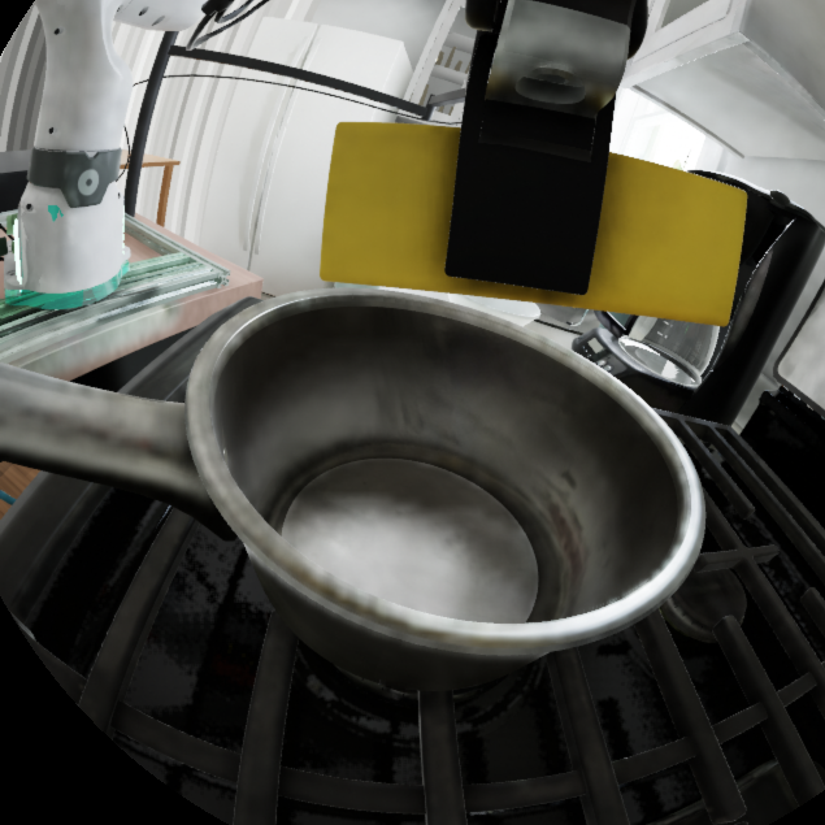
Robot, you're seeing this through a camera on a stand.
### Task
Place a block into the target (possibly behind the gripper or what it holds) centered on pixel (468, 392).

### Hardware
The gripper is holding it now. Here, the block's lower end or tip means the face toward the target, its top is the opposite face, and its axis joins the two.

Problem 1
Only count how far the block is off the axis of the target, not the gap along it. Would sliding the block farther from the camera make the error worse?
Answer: No
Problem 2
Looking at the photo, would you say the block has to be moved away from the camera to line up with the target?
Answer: Yes
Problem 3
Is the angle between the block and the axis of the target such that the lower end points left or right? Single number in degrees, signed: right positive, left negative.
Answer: 14
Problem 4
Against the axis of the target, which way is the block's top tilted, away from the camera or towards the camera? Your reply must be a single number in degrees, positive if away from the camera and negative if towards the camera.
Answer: 5
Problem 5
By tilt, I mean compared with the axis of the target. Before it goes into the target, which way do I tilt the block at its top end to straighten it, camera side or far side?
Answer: Camera side
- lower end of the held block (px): (531, 293)
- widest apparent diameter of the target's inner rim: 498 px
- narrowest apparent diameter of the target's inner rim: 292 px
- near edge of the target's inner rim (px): (375, 599)
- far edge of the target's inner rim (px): (499, 324)
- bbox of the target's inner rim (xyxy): [208, 294, 683, 624]
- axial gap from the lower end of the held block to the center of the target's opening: 39.5 mm
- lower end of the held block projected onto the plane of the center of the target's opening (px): (468, 446)
